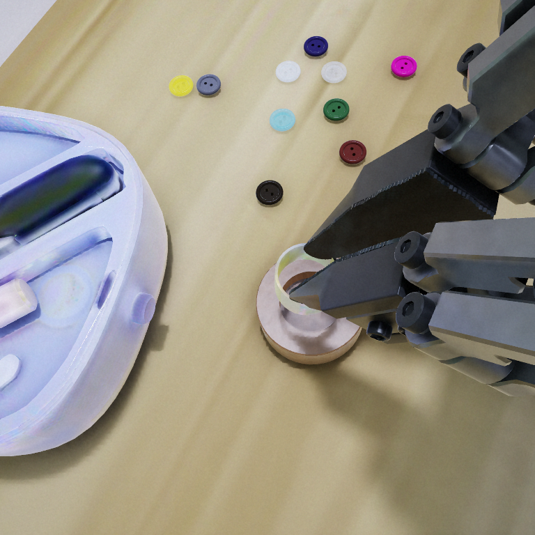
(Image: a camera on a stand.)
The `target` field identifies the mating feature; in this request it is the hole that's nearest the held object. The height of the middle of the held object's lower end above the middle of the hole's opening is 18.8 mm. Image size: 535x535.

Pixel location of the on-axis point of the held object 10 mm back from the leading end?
(307, 274)
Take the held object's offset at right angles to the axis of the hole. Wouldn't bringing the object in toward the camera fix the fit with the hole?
No
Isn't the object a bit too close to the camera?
Yes
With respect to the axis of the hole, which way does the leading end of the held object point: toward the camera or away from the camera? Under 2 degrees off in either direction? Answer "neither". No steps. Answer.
neither
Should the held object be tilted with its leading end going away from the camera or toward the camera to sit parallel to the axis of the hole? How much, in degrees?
toward, 0.5 degrees
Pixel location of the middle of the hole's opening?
(310, 300)
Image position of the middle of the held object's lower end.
(305, 285)
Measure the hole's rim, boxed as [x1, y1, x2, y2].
[279, 271, 342, 331]
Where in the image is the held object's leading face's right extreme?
(336, 284)
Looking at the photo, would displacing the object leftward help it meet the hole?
No
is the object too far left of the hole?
yes
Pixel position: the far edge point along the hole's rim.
(308, 271)
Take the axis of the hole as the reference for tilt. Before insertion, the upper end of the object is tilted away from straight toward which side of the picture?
Right
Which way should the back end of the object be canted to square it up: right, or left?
It should be canted left.
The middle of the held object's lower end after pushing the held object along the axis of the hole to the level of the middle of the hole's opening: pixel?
(307, 304)
